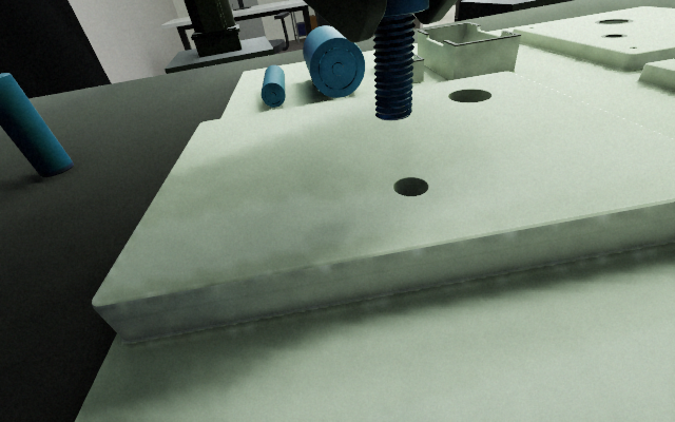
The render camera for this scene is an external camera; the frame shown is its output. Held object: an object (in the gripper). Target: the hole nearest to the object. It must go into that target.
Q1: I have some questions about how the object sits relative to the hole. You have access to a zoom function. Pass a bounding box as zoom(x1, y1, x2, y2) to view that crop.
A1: zoom(280, 0, 570, 290)
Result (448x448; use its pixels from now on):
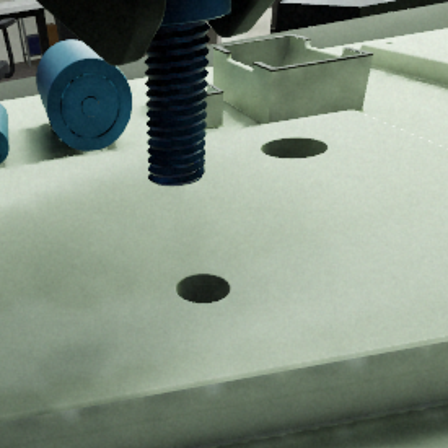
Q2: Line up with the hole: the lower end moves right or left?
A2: Right
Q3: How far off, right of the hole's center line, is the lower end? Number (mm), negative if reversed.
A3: -4.2
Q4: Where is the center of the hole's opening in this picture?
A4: [202, 287]
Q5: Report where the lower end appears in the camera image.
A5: [176, 177]
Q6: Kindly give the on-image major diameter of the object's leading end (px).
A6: 57 px
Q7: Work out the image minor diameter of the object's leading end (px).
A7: 20 px
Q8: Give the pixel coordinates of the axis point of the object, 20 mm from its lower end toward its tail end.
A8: [176, 20]
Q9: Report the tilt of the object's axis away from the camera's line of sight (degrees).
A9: 70°
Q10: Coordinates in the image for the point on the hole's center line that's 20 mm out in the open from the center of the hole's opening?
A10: [204, 174]
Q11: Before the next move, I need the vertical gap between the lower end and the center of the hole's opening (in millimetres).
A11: 20.1 mm
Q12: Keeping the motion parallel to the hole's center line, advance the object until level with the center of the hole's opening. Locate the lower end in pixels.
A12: [178, 289]
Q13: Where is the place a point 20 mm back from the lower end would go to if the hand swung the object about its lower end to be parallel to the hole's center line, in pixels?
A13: [173, 20]
